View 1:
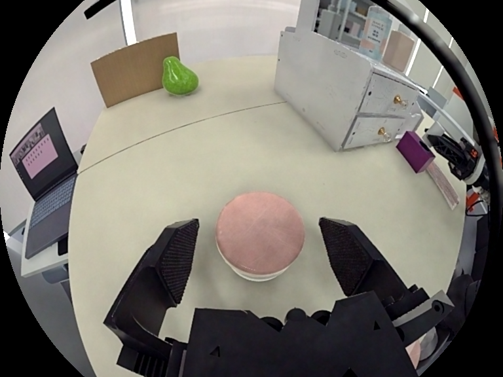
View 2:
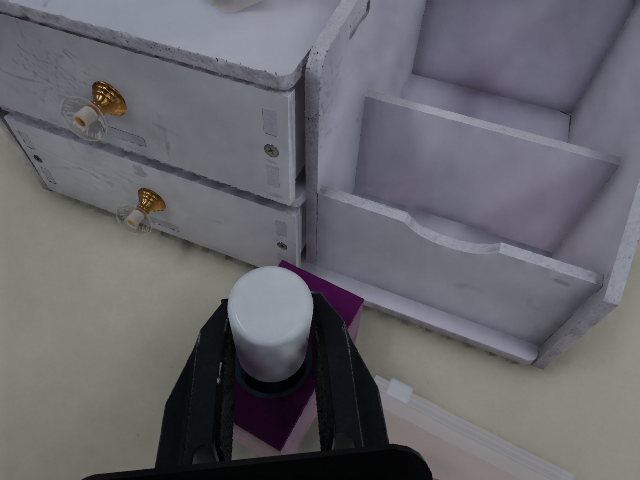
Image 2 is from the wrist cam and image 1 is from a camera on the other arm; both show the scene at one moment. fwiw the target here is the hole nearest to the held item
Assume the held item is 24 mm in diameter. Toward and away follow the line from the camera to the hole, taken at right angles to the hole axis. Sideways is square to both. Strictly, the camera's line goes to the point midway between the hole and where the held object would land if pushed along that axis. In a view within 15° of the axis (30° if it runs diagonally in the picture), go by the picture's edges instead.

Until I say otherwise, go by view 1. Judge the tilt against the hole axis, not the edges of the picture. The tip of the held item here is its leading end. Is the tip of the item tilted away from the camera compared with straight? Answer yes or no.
no
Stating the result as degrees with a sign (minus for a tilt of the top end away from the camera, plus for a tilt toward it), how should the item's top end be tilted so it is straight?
+5°
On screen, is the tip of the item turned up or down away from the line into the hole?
up
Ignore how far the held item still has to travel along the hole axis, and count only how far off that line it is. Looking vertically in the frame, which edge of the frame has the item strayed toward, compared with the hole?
The top edge
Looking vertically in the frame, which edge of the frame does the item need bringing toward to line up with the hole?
The bottom edge
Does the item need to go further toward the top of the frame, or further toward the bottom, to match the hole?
Further toward the bottom
